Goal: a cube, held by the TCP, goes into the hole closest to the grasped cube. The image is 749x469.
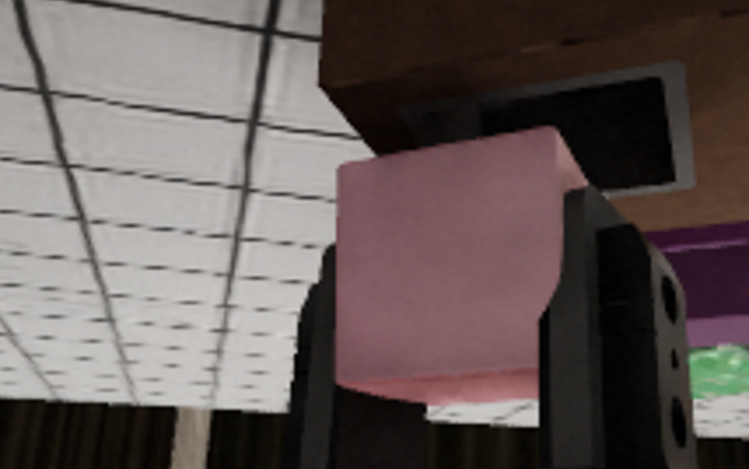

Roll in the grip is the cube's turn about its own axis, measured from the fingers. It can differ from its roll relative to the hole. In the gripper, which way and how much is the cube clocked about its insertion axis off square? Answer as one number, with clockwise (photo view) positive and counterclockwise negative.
11°

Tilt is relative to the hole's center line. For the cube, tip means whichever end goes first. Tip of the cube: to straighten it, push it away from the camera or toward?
Away

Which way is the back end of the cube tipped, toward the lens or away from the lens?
Away from the lens

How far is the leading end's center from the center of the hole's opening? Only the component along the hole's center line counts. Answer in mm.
4.3 mm

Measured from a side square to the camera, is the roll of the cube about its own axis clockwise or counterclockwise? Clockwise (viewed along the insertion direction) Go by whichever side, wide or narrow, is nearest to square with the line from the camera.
Counterclockwise

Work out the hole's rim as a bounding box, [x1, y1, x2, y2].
[419, 75, 676, 206]

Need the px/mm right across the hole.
6.5

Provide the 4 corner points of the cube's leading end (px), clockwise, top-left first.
(333, 162), (555, 122), (599, 198), (416, 224)

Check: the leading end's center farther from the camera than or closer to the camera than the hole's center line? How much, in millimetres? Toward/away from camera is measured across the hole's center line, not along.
Farther, 1.0 mm

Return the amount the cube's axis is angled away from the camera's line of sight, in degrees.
69°

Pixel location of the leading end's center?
(475, 181)

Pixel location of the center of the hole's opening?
(557, 151)

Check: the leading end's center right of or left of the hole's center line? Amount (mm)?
Left, 12.7 mm

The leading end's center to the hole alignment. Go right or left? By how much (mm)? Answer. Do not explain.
Right, 12.7 mm

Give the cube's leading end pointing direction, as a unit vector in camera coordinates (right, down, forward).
[-0.02, -0.97, 0.26]
